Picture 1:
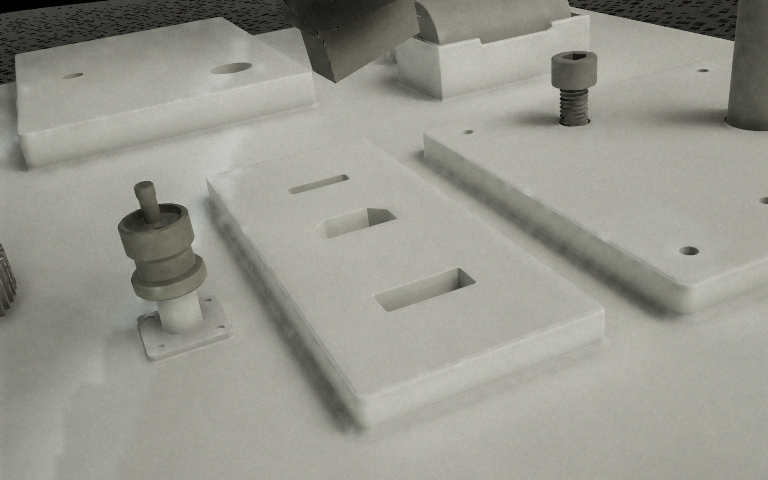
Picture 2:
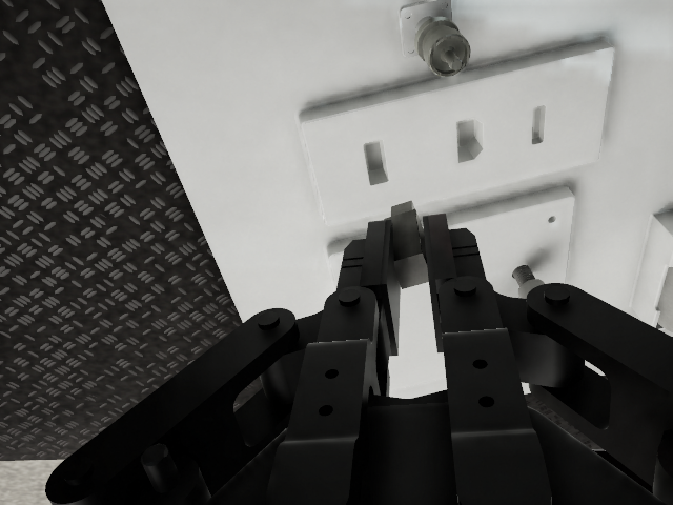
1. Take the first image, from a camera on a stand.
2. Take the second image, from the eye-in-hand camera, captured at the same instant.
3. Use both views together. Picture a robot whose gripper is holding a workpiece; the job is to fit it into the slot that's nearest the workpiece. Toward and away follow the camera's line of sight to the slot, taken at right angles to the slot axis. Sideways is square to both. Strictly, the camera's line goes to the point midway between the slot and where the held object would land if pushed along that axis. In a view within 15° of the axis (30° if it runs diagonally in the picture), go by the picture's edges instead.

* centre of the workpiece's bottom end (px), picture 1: (366, 51)
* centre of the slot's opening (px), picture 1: (424, 288)
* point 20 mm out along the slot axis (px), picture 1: (415, 196)
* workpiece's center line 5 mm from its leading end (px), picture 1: (360, 24)
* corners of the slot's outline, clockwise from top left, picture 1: (371, 294), (458, 266), (476, 282), (387, 311)
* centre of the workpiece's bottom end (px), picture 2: (411, 227)
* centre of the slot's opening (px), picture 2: (376, 163)
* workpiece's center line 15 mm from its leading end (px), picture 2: (411, 252)
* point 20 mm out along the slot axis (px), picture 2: (387, 193)
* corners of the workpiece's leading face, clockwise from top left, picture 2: (391, 206), (411, 200), (430, 248), (410, 254)
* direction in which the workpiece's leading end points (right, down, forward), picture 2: [0.10, -0.52, 0.85]
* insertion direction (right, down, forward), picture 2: [-0.16, -0.65, 0.75]
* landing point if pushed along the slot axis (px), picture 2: (379, 150)
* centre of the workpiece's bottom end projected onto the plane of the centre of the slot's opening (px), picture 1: (394, 292)
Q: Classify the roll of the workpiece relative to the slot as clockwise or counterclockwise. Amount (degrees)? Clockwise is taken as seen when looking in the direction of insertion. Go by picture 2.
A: 12° counterclockwise
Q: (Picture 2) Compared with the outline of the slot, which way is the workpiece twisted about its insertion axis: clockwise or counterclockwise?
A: It's twisted counterclockwise.
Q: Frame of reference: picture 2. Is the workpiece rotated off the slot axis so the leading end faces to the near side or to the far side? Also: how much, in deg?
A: 14° to the far side
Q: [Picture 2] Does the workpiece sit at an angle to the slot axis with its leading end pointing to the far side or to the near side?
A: far side
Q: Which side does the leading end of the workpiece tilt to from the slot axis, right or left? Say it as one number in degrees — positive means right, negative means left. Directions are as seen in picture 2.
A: 10
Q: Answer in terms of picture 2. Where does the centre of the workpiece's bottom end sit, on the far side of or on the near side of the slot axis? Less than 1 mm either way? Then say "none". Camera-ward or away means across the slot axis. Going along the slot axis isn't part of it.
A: near side
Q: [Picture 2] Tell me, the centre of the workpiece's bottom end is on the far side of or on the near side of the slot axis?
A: near side
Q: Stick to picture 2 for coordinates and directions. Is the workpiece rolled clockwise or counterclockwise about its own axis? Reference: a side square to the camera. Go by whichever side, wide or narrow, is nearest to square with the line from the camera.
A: counterclockwise
